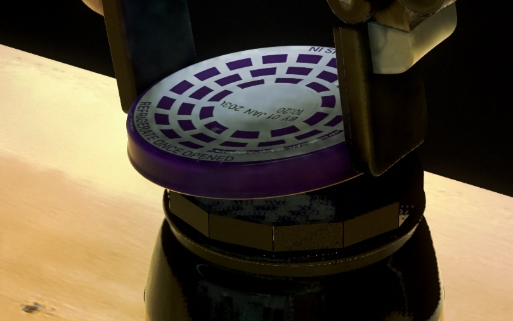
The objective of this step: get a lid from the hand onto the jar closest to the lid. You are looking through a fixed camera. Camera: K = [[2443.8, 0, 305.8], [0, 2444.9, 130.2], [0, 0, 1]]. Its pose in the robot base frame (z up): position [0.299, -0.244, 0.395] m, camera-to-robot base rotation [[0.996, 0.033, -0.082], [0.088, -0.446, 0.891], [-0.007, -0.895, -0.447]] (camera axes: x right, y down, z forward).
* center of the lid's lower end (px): (270, 134)
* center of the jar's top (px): (293, 163)
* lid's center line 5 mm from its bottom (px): (268, 115)
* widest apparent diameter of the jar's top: 256 px
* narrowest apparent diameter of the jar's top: 118 px
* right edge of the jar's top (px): (424, 161)
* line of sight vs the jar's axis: 63°
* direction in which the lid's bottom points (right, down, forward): [0.11, 0.90, 0.42]
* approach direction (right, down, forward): [0.01, 0.89, 0.45]
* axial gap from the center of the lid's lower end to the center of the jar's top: 4.6 mm
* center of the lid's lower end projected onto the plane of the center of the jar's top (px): (270, 152)
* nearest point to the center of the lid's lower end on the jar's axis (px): (293, 145)

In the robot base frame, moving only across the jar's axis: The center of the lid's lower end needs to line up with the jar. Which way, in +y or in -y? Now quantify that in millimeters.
-y, 5.5 mm

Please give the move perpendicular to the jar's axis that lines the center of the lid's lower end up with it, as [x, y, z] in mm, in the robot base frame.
[5.9, -5.5, 0.0]

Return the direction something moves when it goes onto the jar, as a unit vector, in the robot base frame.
[0.00, 0.00, -1.00]

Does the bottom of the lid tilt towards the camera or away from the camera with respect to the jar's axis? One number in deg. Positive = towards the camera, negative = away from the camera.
+2

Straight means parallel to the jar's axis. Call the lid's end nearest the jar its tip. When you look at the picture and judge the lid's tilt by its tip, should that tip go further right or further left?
The tip should go further left.

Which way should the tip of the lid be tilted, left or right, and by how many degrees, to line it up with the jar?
Left, 6 degrees

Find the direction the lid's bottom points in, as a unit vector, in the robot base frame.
[0.10, -0.02, -0.99]

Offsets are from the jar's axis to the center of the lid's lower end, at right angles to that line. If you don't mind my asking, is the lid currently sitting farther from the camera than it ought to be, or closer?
farther

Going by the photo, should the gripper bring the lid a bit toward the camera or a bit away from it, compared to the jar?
A bit toward the camera, 6.1 mm.
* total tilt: 6°
